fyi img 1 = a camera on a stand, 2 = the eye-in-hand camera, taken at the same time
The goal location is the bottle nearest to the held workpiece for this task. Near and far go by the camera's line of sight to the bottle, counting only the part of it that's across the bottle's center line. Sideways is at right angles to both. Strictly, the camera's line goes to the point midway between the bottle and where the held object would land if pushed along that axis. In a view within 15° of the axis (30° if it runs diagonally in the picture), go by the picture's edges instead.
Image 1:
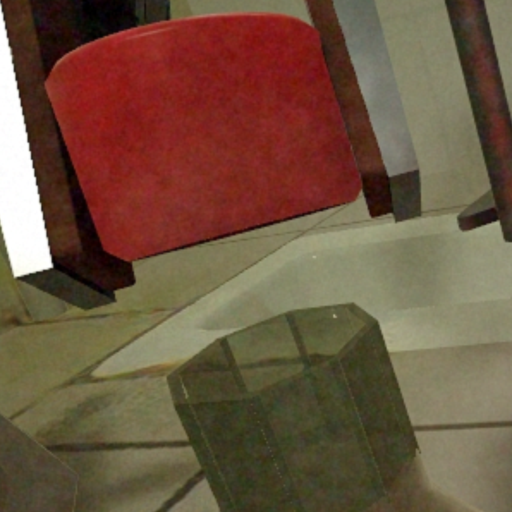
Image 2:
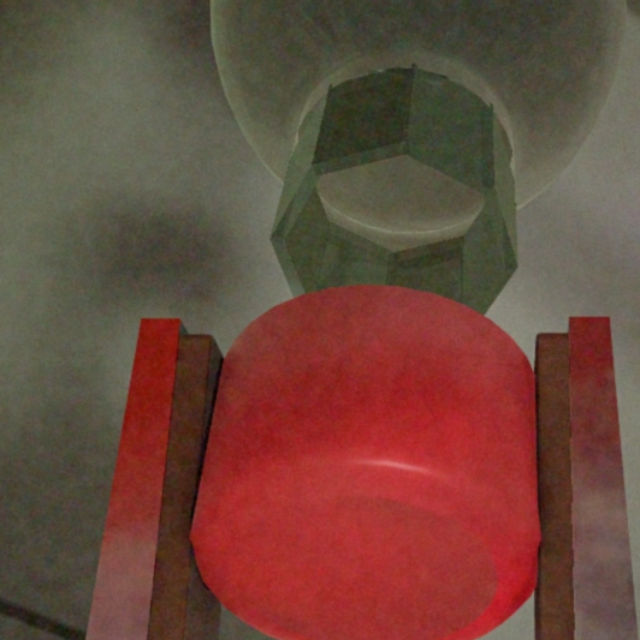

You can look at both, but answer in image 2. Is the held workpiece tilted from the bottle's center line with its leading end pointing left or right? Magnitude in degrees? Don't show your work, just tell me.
Left, 1°
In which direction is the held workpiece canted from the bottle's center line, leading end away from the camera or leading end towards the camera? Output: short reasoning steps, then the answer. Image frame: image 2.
If it were straight, the held workpiece would be seen about 36° from end-on
It's seen about 48° from end-on
Its back end leans 48 - 36 = 12° away from the camera, so its leading end points towards the camera
Answer: Towards
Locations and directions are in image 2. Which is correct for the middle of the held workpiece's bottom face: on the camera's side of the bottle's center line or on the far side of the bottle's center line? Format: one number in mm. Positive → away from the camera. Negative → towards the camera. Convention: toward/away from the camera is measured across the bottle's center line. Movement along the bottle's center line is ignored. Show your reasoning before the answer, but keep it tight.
Image 2: leading end at (380, 385), bottle at (393, 252)
Image 1: leading end at (247, 230), bottle at (273, 348)
Let g be the gap along the axis, d the offset away from image 2's camera, and s the offset to the right in image 2
s ≈ 0.0 mm
In image 2 it looks 13.3 mm out along the axis: 0.51 g + 0.86 d = 13.3
In image 1 it looks 15.1 mm out along the axis: 0.94 g + 0.32 d + 0.1 s = 15.1
Solving: g = 13.5 mm, d = 7.4 mm
Answer: +7.4
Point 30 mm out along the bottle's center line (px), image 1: (180, 104)
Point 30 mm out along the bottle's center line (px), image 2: (375, 428)
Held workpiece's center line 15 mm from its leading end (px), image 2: (370, 505)
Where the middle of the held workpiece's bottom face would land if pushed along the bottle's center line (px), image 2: (388, 311)
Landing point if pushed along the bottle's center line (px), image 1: (283, 325)
